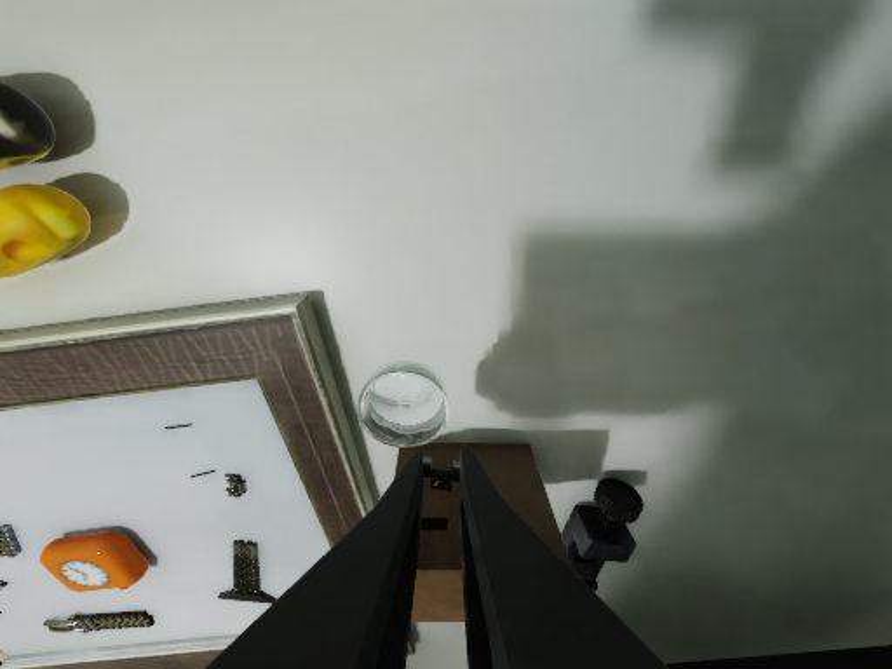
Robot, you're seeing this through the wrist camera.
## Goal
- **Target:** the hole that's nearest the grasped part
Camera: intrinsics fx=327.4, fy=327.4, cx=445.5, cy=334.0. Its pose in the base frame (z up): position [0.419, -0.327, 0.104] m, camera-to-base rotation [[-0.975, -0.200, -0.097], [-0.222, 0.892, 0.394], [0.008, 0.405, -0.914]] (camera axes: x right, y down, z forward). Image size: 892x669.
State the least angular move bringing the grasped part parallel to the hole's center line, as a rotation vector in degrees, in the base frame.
[0, 0, 0]
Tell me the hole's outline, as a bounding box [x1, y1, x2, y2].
[405, 517, 448, 530]
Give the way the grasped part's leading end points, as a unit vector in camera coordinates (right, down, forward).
[-0.01, 0.92, 0.40]
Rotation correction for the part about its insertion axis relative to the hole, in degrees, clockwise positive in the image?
-10
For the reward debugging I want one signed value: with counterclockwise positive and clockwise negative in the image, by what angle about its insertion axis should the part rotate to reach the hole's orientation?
10°
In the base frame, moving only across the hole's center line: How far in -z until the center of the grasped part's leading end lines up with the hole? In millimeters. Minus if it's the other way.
1.6
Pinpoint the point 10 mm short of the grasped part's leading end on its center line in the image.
(441, 466)
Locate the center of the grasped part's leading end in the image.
(441, 488)
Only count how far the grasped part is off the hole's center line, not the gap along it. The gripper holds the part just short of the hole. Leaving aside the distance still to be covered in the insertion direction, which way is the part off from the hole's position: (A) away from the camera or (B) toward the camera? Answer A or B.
B
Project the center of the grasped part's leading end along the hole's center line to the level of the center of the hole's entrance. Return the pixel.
(440, 528)
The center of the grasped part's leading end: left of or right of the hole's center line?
right
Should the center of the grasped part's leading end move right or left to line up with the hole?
left
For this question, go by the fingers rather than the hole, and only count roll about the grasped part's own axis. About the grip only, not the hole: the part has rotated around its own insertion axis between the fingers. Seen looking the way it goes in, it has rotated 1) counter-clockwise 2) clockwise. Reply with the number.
2
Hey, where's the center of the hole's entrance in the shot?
(427, 523)
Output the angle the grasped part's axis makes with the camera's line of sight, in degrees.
41 degrees
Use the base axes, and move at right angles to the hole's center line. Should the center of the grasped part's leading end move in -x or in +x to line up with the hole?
+x
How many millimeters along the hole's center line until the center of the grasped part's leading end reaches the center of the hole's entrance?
19.6 mm
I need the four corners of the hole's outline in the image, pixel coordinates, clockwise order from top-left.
(406, 517), (448, 517), (448, 530), (405, 529)
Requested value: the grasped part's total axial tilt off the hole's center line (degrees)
1 degree
